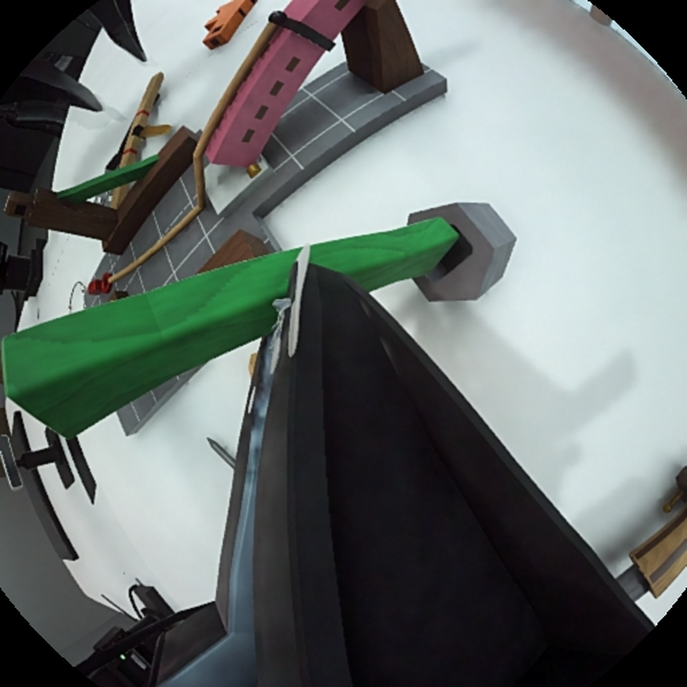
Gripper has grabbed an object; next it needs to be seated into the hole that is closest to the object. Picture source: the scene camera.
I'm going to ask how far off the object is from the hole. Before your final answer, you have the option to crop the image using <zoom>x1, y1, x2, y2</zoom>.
<zoom>260, 130, 480, 350</zoom>
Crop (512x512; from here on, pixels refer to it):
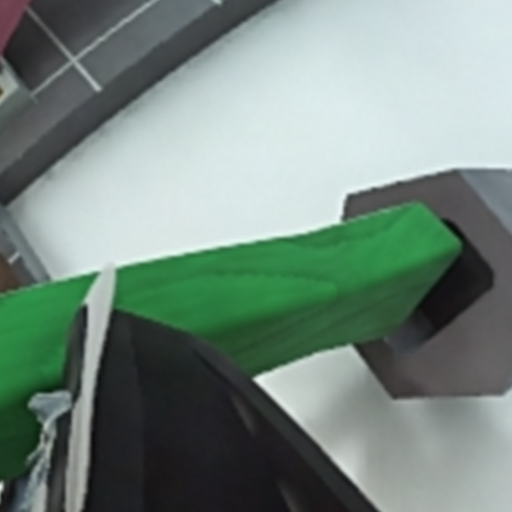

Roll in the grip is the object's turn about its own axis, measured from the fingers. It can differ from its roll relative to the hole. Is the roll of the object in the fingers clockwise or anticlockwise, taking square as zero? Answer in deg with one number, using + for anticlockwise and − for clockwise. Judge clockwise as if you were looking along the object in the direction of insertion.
7

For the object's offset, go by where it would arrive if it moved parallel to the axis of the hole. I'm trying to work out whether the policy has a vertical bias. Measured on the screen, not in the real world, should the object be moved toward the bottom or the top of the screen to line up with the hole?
Bottom

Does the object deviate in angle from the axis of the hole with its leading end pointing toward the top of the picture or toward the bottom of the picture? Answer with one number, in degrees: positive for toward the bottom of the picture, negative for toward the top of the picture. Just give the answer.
1

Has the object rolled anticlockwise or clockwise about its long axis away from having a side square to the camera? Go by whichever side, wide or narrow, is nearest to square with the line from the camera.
anticlockwise

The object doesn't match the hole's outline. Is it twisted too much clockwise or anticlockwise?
anticlockwise

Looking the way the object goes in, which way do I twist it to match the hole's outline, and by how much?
Clockwise, 7°

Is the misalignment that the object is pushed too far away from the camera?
No
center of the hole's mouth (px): (424, 290)
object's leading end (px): (404, 270)
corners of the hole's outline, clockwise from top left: (355, 301), (446, 213), (500, 280), (401, 362)
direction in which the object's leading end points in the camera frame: [0.70, -0.37, 0.61]
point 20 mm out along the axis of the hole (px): (338, 322)
